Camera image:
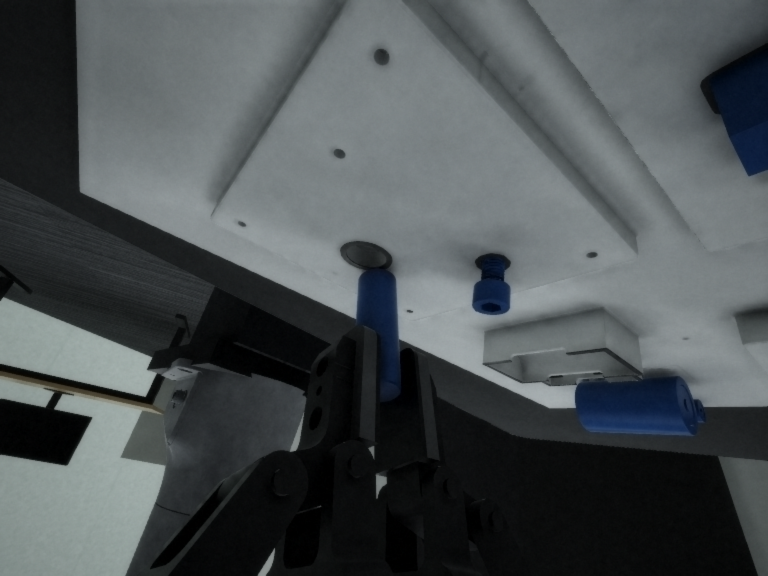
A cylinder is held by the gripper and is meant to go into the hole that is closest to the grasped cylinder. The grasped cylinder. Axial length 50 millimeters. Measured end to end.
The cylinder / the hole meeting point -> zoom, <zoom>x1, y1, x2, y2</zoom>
<zoom>280, 210, 430, 360</zoom>
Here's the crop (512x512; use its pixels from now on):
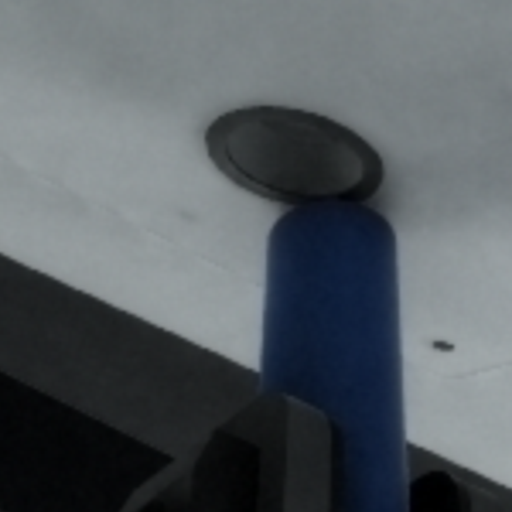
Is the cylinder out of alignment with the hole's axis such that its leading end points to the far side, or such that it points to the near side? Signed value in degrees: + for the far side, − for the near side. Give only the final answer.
17
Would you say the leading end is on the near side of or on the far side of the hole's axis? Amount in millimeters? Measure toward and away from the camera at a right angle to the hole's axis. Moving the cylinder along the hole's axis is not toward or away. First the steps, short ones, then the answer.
Leading end at x=331, y=242, hole at x=294, y=160
Gap along the axis ≈ 5.2 mm
Pushed straight in, it lands at x=339, y=206
Its miss has a component of 34.2 px to the far side
Scale that way ≈ 4.1 px/mm
Offset = 34.2 / 4.1 = 8.3 mm
Final answer: Far side, 8.3 mm
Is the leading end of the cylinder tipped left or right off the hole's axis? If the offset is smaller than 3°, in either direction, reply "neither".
Left
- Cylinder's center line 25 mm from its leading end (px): x=333, y=407
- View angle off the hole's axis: 59°
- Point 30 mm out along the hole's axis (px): x=237, y=392
